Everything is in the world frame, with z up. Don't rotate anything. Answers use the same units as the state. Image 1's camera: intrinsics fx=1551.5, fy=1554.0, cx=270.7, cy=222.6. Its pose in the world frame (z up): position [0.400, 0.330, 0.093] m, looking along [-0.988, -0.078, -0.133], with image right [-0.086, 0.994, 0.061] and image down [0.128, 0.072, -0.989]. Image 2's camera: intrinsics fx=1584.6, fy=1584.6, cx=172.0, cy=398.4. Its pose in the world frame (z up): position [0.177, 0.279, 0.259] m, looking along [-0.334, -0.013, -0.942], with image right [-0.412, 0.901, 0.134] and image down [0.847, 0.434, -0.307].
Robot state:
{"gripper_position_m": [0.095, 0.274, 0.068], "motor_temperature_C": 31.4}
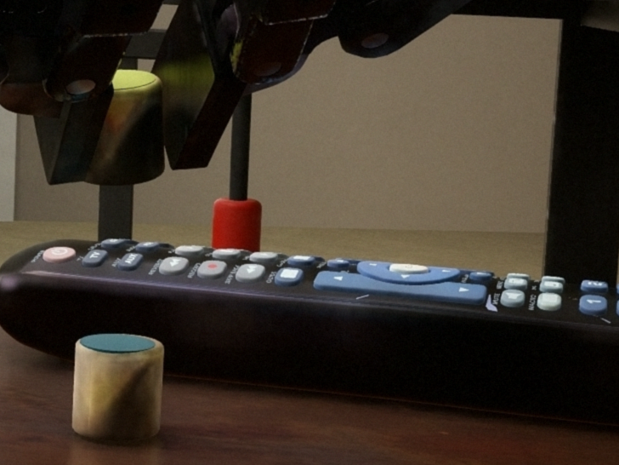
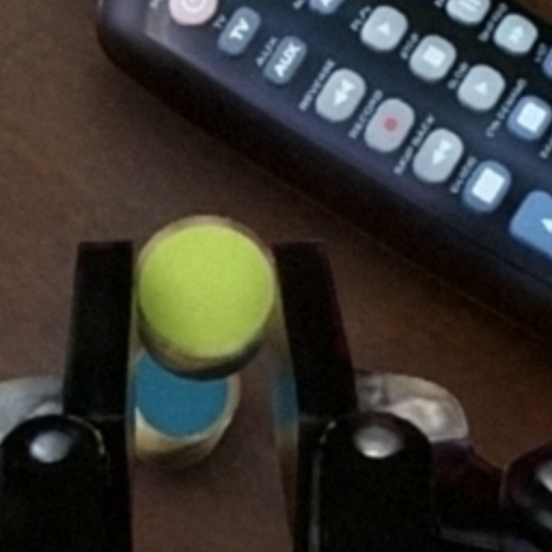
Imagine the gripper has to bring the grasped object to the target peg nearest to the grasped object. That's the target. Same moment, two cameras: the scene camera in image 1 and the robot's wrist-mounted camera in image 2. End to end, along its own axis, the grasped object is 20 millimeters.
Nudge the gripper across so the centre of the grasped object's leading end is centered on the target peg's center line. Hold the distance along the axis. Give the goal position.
[0.092, 0.275, 0.068]
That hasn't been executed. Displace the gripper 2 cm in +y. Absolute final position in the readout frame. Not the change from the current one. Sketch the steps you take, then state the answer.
Now at [0.095, 0.274, 0.068]
Move by [0.000, 0.020, 0.000]
x: 0.095 + 0.000 = 0.095
y: 0.274 + 0.020 = 0.294
z: 0.068 + 0.000 = 0.068
So: [0.095, 0.294, 0.068]
